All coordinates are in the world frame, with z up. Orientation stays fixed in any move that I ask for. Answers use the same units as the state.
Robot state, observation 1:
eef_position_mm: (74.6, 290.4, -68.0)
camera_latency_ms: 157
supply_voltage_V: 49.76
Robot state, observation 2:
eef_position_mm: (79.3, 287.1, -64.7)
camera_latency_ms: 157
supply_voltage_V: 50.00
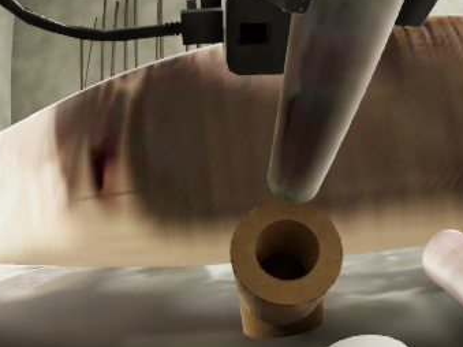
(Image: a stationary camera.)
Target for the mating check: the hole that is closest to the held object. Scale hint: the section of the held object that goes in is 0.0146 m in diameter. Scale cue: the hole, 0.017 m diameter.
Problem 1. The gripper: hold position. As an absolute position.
(79.3, 287.1, -64.7)

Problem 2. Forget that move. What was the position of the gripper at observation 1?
(74.6, 290.4, -68.0)
